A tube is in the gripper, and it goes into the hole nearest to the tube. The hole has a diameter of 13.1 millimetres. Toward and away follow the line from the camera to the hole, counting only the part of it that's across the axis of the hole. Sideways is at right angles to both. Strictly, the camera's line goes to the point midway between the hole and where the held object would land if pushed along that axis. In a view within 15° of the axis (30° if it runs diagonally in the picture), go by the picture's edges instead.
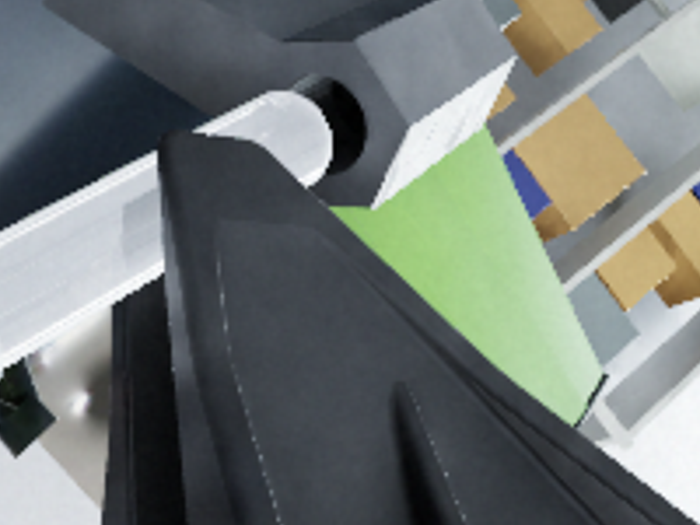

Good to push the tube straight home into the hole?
Not yet. Swing the tube's tail end 19° toward the camera, pivoting on its leading end. Then guide it straight in.
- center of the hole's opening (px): [318, 125]
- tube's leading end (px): [313, 124]
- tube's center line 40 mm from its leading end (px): [54, 269]
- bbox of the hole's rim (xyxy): [272, 74, 366, 175]
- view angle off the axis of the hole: 32°
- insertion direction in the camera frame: [0.52, -0.30, 0.80]
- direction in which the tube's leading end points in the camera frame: [0.72, -0.41, 0.56]
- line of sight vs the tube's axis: 51°
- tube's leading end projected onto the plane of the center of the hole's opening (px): [317, 121]
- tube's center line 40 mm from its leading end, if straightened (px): [124, 233]
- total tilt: 19°
